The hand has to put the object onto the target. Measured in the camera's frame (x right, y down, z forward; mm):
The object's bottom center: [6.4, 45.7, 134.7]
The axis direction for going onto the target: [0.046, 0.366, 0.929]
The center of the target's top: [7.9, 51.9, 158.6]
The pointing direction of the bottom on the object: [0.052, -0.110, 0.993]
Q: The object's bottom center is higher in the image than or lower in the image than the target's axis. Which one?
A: lower
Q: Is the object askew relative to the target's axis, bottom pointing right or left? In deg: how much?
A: right, 1 deg
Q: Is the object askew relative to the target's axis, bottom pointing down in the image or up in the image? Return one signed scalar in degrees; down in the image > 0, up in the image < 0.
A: -28
